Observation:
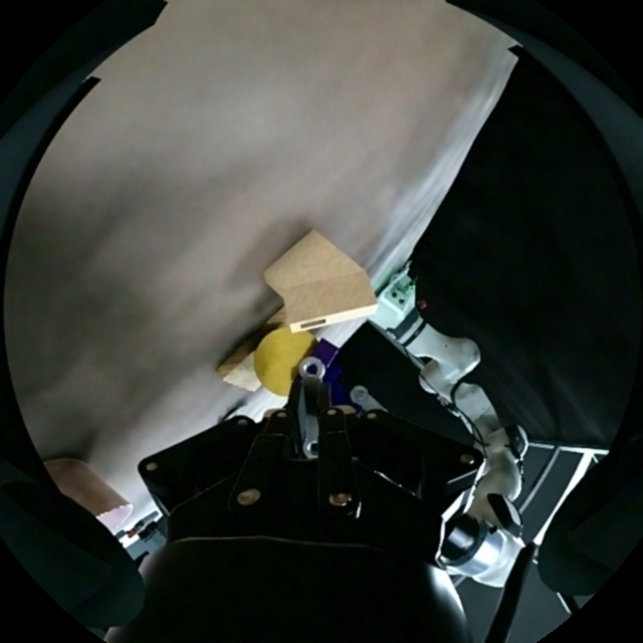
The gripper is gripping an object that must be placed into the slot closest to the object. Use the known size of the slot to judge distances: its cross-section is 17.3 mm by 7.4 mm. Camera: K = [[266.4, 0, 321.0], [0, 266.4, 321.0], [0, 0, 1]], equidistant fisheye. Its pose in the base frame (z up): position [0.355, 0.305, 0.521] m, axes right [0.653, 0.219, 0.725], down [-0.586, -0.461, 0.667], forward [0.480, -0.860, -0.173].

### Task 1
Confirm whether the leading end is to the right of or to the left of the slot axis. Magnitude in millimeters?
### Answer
6 mm left

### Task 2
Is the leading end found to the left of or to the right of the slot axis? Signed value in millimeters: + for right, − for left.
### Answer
-6

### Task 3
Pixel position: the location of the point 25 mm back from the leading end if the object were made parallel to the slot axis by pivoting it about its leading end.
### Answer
[320, 394]

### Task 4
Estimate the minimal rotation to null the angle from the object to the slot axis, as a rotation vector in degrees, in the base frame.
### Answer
[-10, 8, -7]

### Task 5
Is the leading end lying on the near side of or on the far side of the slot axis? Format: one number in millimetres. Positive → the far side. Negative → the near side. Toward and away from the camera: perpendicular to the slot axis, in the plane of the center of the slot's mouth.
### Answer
6

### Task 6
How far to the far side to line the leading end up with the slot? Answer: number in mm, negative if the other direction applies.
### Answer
-6

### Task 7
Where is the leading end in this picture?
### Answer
[311, 357]

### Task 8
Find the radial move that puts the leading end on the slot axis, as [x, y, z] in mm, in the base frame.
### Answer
[3.8, 7.6, 2.5]

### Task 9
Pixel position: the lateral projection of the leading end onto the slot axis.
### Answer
[320, 352]

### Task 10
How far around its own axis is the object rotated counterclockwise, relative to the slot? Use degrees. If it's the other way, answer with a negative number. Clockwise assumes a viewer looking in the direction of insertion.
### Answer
12

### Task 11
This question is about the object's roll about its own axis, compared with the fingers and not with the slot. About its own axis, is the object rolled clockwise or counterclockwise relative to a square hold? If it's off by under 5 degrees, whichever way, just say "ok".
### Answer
counterclockwise

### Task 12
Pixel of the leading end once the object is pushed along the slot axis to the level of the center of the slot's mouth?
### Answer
[304, 329]

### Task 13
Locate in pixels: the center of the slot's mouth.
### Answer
[313, 323]

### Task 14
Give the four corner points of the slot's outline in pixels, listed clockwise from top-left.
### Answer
[299, 324], [325, 318], [325, 323], [300, 329]

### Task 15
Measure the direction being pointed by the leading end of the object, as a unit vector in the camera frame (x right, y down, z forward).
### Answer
[-0.05, -0.96, 0.26]

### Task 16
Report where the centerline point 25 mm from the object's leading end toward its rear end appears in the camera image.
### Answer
[313, 395]

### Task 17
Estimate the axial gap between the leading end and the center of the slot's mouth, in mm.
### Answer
20

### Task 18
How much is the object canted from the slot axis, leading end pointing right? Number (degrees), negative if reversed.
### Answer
11

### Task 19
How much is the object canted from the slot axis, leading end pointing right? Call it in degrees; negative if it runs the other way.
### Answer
11

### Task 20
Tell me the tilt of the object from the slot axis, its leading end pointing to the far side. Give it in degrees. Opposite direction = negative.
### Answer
-9

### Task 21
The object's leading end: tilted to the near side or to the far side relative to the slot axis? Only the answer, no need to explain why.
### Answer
near side
